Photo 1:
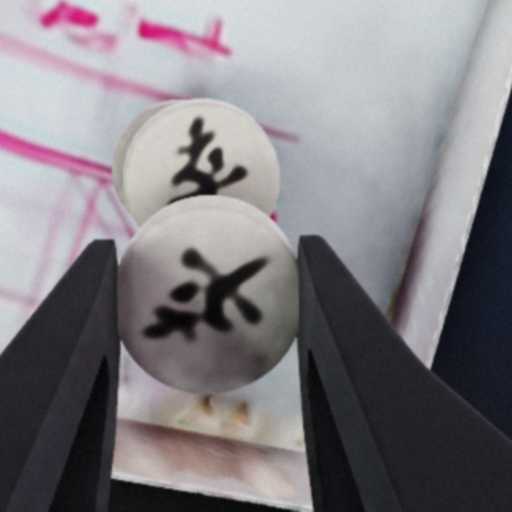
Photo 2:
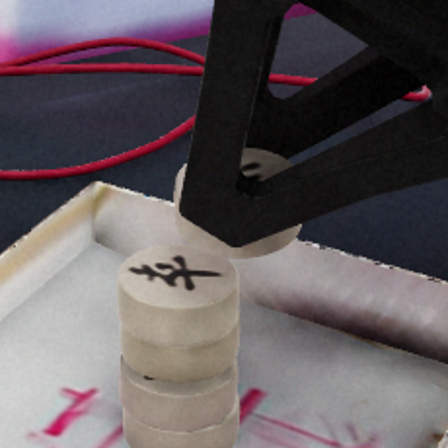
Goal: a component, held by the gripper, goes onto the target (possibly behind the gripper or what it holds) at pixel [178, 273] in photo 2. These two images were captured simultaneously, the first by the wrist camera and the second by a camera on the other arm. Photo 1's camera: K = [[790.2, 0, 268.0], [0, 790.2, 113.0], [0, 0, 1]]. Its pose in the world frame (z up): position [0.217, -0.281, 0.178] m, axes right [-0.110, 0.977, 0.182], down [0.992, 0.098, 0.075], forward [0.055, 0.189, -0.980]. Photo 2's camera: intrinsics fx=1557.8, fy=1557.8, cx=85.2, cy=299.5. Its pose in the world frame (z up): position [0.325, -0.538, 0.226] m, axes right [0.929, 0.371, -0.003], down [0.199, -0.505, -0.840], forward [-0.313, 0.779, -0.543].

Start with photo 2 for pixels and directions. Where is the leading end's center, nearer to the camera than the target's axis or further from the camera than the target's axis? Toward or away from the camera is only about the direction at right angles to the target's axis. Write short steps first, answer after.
Leading end at [238, 222], target at [178, 273]
Gap along the axis ≈ 15.2 mm
Pushed straight on, it lands at [234, 283]
Its miss has a component of 7.5 px nearer to the camera
Scale that way ≈ 2.46 px/mm
Offset = 7.5 / 2.46 = 3.0 mm
So: Nearer
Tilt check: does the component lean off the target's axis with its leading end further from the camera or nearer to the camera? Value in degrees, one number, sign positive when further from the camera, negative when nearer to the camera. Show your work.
Leading end at [238, 222]
10 mm back along its center line: [239, 182]
If it were straight, that would be at [240, 179]
The difference has a component of 2.6 px nearer to the camera
At about 2.33 px/mm, that's 2.6 / 2.33 = 1.1 mm
Its back end leans asin(1.1 / 10) = 6° that way, so its leading end points further from the camera
So: +6
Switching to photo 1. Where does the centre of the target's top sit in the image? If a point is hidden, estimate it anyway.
[204, 181]
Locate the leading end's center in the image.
[209, 281]
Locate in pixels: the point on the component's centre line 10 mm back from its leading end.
[209, 301]
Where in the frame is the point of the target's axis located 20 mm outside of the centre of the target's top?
[218, 204]
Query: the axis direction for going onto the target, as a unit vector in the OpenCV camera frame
[-0.18, -0.07, 0.98]
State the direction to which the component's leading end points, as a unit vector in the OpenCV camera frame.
[-0.07, -0.07, 1.00]
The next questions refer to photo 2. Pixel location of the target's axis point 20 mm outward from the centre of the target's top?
[181, 192]
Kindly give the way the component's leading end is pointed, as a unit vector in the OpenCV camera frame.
[0.04, 0.77, 0.63]
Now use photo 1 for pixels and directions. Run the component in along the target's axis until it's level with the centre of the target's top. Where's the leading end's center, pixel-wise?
[199, 255]
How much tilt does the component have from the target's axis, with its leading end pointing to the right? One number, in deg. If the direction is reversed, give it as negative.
+7
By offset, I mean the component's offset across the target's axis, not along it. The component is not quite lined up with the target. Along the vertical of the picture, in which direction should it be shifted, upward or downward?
Upward
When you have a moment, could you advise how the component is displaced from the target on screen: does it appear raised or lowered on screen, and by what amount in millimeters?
Lowered, 12.5 mm
